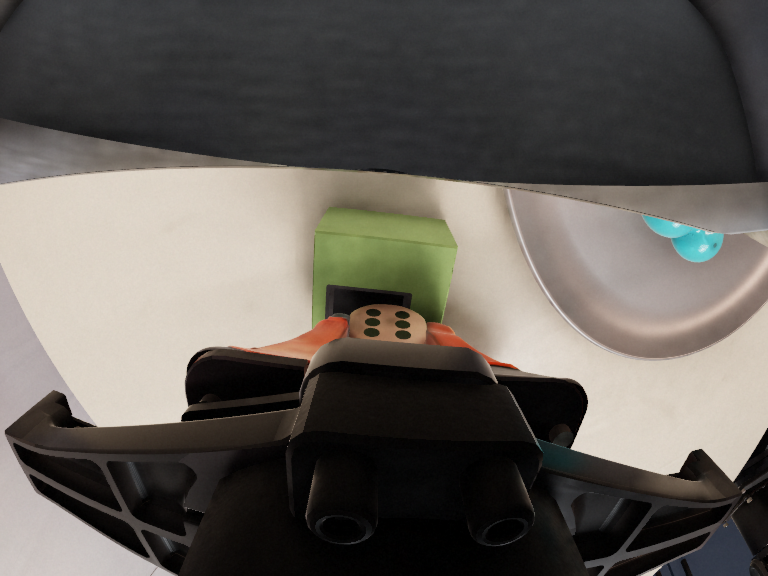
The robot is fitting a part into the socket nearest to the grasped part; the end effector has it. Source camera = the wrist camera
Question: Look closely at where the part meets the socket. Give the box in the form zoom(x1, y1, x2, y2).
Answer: zoom(280, 180, 520, 420)
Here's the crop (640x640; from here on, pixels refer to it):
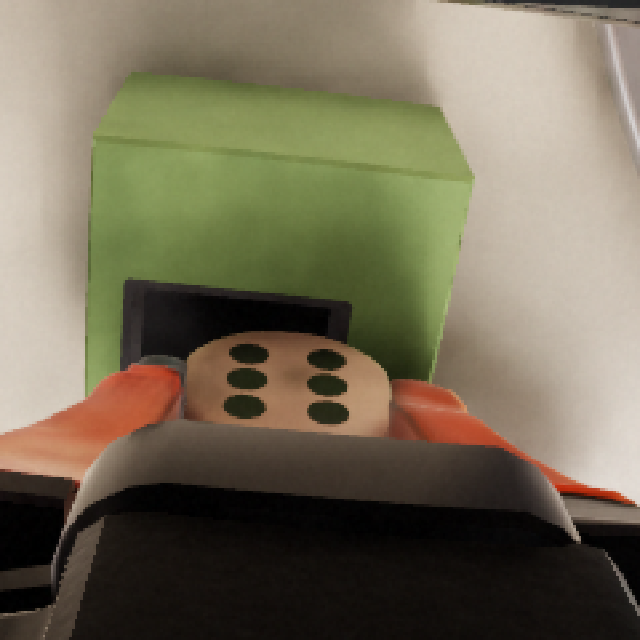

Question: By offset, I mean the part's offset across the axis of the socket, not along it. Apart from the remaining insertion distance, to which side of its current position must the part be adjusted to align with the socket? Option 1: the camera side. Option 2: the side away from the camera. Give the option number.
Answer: 1

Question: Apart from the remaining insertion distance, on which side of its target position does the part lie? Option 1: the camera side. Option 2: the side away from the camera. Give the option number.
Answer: 2

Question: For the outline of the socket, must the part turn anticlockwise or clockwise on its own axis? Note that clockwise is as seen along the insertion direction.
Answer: Clockwise

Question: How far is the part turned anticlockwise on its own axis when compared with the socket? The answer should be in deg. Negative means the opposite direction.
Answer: 2

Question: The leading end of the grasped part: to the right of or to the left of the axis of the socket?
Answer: Right

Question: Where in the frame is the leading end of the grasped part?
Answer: (280, 412)

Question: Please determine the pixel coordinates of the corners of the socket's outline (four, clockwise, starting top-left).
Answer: (132, 286), (343, 309), (314, 482), (124, 462)

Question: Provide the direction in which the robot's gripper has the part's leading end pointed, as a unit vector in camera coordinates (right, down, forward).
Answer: [0.02, -0.46, 0.89]

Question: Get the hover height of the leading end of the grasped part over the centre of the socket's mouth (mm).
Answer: 0.4

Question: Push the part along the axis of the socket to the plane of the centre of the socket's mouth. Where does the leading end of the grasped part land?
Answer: (280, 410)
